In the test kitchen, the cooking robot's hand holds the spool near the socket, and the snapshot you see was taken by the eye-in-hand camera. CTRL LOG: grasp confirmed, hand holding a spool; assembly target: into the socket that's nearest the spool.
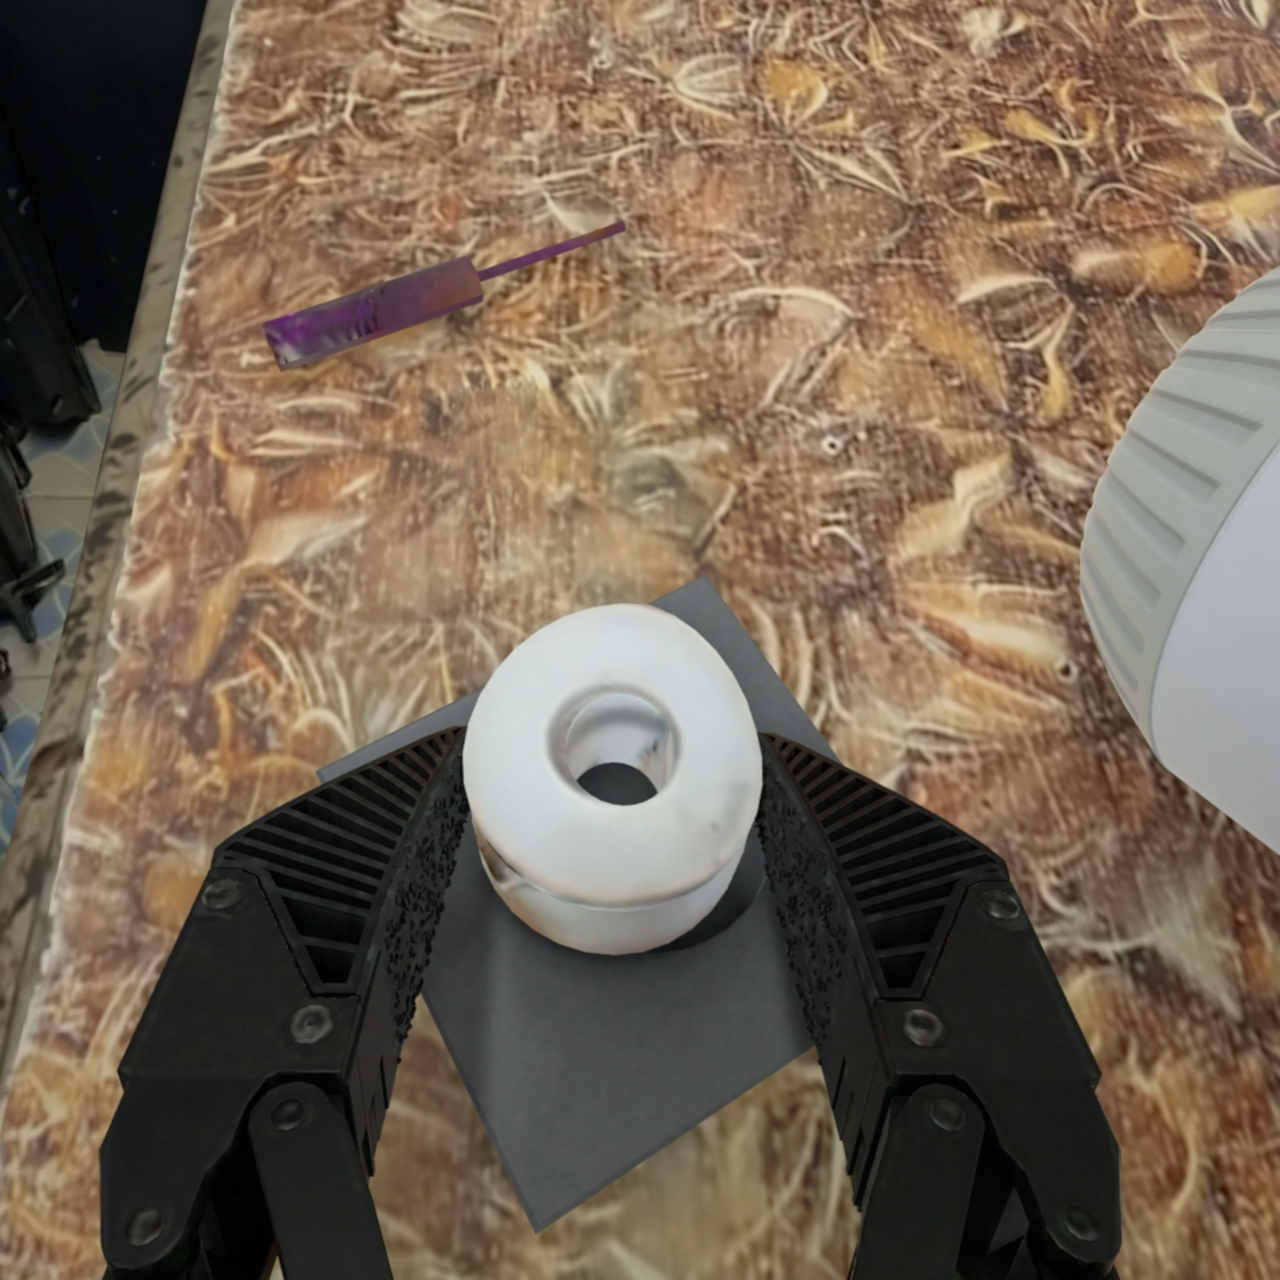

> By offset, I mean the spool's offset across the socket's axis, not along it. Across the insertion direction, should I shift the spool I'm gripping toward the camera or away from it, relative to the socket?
I should shift it away from the camera.
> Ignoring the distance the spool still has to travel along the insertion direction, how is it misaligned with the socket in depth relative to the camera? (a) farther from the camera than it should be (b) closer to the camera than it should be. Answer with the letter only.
b
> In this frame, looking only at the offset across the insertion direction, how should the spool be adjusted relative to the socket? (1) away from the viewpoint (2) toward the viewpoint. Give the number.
1
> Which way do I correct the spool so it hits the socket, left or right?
right
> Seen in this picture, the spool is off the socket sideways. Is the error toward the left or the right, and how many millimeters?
Toward the left, 7.1 mm
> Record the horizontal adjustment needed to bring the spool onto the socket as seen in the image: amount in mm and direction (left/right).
7.1 mm right
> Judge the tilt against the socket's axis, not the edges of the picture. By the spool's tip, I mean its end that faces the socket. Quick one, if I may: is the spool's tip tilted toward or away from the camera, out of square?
Toward
